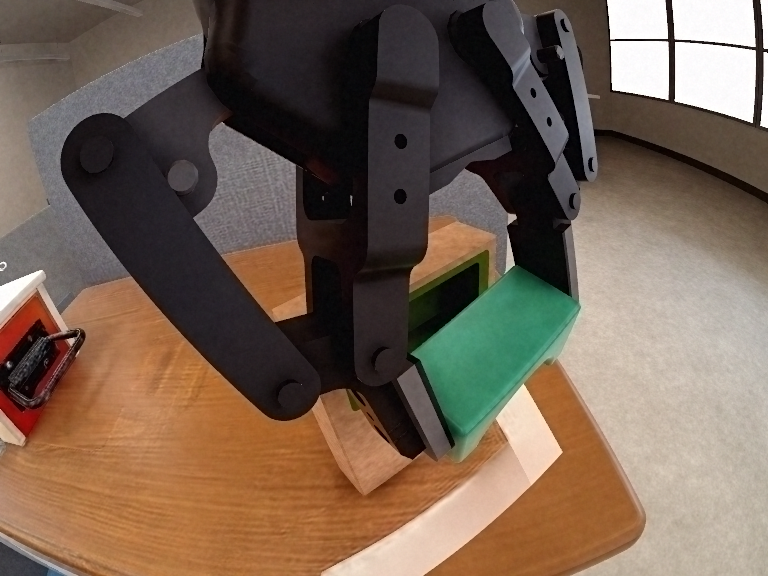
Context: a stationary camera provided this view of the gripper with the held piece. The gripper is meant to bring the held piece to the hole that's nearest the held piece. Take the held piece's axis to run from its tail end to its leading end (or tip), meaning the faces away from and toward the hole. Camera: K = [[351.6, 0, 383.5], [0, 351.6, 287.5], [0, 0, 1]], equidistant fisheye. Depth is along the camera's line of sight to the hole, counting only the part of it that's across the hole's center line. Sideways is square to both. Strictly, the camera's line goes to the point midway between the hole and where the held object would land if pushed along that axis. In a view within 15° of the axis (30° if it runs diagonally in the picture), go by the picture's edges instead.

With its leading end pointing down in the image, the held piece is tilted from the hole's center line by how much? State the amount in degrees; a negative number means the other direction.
-5
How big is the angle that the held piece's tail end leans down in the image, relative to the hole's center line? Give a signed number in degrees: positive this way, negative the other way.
5
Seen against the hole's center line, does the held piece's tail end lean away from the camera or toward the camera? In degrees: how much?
away, 9°
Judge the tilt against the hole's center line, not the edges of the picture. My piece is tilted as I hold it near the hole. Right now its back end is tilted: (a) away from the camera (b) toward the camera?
a
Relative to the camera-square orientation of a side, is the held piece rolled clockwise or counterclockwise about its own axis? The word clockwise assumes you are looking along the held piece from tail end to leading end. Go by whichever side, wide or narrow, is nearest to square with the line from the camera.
clockwise
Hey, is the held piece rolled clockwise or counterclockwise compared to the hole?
counterclockwise
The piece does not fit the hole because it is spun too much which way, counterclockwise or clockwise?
counterclockwise
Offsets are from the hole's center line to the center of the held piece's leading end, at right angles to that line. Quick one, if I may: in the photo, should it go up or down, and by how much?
Down, 4 mm
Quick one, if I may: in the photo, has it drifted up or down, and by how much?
Up, 4 mm
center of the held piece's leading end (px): [459, 336]
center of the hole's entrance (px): [425, 328]
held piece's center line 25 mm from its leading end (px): [515, 379]
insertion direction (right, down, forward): [-0.60, -0.37, 0.71]
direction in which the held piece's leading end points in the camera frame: [-0.64, -0.50, 0.59]
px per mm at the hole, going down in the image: 2.7
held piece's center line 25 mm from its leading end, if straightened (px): [516, 371]
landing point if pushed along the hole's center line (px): [429, 318]
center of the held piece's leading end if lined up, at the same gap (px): [454, 346]
